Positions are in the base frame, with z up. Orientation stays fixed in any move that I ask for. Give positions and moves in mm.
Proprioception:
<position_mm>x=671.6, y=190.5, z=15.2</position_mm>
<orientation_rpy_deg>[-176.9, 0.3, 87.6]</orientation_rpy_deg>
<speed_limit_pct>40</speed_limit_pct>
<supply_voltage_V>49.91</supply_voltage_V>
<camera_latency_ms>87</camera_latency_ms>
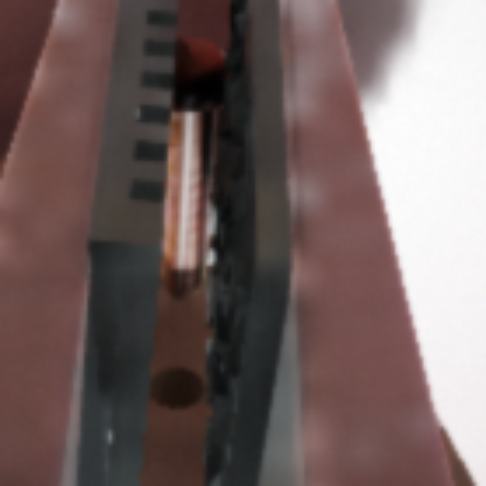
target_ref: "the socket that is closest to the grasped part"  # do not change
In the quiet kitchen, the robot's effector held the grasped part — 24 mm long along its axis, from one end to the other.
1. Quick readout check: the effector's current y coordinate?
190.5
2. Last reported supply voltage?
49.91 V
